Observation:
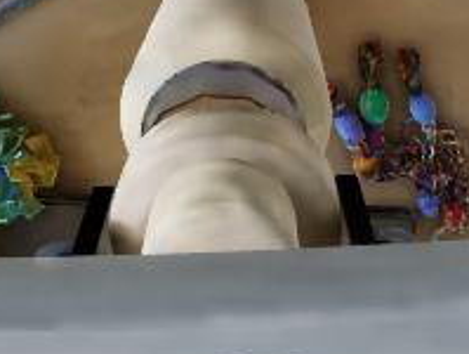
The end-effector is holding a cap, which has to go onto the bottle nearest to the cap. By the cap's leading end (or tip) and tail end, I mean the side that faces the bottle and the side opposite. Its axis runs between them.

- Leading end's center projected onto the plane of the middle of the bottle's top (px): (230, 155)
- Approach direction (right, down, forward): [0.05, -0.55, 0.84]
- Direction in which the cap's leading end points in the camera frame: [0.04, -0.54, 0.84]

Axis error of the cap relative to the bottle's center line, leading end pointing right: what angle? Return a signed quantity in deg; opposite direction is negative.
-0.6
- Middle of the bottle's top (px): (220, 171)
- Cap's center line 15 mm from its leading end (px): (226, 228)
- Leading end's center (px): (227, 201)
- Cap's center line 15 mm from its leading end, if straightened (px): (225, 228)

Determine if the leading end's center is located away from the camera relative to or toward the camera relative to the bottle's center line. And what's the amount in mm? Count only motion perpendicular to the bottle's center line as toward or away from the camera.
7.1 mm toward

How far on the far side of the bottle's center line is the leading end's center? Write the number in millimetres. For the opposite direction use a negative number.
-7.1
